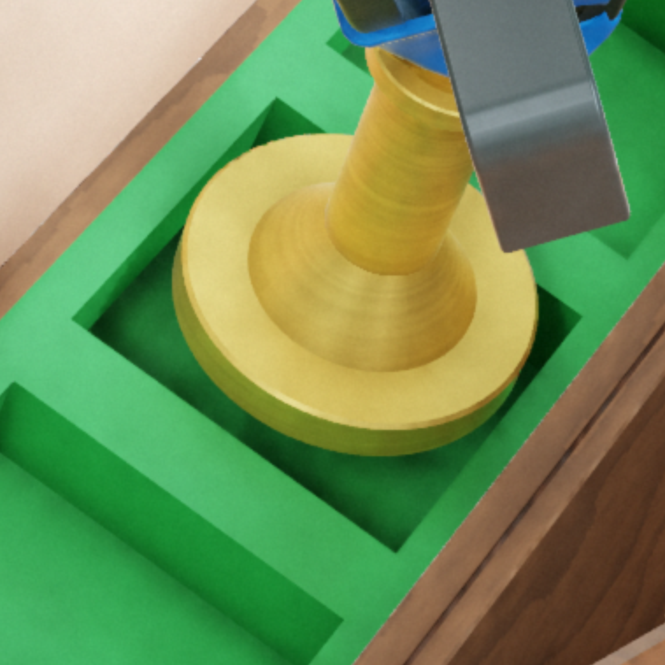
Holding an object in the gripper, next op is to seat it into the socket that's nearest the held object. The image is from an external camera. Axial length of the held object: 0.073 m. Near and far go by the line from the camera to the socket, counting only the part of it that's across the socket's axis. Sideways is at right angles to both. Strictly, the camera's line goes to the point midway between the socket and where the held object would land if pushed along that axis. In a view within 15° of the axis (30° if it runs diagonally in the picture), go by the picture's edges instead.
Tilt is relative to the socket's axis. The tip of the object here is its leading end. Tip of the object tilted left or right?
Right
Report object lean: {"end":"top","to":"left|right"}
{"end":"top","to":"left"}
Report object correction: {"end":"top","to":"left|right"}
{"end":"top","to":"right"}
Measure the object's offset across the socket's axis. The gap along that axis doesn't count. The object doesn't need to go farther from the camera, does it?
No, it doesn't.
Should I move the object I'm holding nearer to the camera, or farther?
I should move it nearer.
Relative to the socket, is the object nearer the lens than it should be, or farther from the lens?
Farther
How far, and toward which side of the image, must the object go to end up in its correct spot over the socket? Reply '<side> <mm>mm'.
left 1.0mm
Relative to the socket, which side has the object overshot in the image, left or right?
Right
